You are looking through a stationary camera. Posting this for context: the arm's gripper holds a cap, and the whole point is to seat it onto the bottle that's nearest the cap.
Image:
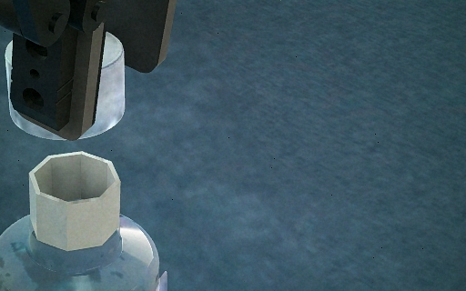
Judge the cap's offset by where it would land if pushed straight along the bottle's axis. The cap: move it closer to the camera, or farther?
Closer

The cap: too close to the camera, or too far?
Too far

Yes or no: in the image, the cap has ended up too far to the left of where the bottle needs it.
Yes

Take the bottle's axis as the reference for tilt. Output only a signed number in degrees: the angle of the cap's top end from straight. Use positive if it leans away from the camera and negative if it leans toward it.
4

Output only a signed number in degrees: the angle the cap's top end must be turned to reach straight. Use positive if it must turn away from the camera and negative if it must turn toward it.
-4

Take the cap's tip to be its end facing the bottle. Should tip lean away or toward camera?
away

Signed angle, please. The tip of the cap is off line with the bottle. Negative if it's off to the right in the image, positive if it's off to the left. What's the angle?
-3°
